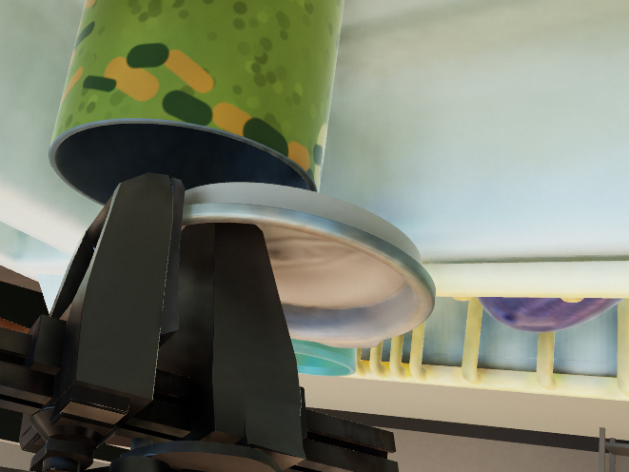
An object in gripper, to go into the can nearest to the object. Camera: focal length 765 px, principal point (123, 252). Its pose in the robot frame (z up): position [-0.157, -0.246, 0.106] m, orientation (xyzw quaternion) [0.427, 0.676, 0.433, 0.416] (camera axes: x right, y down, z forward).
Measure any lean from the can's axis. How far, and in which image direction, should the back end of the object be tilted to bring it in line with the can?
3.5° to the right
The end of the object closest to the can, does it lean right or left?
It leans right.
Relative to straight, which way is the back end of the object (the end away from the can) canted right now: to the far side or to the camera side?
Camera side
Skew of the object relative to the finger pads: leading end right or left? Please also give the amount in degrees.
right, 5.1°
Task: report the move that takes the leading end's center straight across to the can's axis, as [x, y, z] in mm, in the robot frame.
[11.5, -22.9, 0.0]
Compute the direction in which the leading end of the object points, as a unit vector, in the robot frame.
[0.07, 0.09, -0.99]
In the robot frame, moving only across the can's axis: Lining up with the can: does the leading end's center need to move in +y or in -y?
-y
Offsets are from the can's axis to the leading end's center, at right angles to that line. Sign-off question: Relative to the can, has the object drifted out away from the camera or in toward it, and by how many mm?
In toward the camera, 2.3 mm
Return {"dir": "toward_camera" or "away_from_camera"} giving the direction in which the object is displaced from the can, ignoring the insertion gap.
{"dir": "toward_camera"}
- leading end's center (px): (283, 250)
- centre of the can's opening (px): (180, 185)
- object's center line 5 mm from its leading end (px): (279, 270)
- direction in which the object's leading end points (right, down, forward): [0.26, -0.89, 0.37]
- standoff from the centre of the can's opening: 12.6 mm
